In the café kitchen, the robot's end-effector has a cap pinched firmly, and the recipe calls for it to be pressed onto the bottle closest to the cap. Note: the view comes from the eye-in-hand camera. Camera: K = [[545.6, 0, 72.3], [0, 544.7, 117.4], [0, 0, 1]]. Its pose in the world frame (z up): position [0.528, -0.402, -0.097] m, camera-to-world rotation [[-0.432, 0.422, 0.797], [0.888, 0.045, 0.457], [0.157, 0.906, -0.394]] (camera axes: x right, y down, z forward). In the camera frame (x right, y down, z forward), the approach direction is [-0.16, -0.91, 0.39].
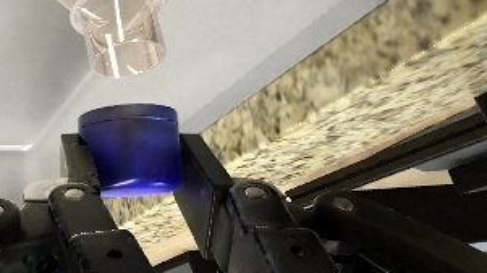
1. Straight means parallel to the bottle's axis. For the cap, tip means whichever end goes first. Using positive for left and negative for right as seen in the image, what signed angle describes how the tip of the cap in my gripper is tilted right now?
-8°

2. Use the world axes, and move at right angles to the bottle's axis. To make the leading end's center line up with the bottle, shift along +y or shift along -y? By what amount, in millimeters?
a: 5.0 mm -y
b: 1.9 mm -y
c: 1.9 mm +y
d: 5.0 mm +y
d

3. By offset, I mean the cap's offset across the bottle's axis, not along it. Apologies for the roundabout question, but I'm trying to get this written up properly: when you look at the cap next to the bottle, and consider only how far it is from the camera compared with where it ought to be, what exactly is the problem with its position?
It's too close to the camera

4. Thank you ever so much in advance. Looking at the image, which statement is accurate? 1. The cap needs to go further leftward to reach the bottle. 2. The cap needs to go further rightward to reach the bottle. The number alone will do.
2

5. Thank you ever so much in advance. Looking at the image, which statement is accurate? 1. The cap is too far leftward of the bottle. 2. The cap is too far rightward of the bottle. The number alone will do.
1

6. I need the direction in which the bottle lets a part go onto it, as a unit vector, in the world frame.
[0.00, 0.00, -1.00]

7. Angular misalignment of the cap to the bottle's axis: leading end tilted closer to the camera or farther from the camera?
Closer

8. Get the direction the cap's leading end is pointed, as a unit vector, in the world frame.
[-0.20, 0.03, -0.98]

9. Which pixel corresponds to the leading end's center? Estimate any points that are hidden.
(127, 116)

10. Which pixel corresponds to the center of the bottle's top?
(128, 59)

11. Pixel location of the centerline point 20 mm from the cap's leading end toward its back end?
(131, 181)

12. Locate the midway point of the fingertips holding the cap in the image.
(126, 161)

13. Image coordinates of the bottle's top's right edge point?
(166, 50)

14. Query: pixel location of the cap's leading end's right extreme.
(177, 112)

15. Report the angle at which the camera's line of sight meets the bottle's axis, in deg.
62°

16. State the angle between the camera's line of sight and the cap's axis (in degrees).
76°

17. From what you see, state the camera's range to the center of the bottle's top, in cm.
18.0 cm

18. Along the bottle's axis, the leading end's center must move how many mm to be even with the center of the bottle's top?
20.5 mm

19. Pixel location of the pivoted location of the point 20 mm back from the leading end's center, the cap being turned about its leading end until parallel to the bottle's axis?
(140, 178)

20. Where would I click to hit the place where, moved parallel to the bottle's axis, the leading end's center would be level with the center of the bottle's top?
(114, 59)

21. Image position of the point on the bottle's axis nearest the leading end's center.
(141, 116)
